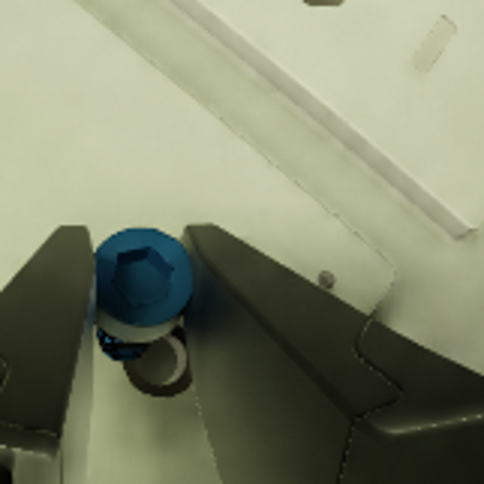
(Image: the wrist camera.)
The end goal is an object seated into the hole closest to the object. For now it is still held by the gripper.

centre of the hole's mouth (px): (160,359)
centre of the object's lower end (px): (123,335)
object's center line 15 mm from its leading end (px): (132,306)
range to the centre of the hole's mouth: 14.3 cm
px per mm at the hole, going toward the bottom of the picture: 6.0
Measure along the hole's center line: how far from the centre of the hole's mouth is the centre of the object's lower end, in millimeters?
Unclear when looking along the axis: probably 4 to 19 mm. A side view would help.
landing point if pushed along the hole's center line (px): (115,339)
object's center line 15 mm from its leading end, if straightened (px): (135,328)
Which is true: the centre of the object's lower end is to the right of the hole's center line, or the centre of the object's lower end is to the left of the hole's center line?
left
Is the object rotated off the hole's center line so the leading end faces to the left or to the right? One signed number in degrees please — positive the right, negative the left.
1
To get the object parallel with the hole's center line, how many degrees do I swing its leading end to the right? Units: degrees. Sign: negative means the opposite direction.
-1
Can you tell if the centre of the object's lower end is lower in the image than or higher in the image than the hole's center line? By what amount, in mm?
higher, 3.3 mm
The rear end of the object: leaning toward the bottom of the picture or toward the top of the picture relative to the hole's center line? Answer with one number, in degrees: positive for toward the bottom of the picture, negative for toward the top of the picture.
-12
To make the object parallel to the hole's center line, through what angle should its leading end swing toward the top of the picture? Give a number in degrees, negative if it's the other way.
12
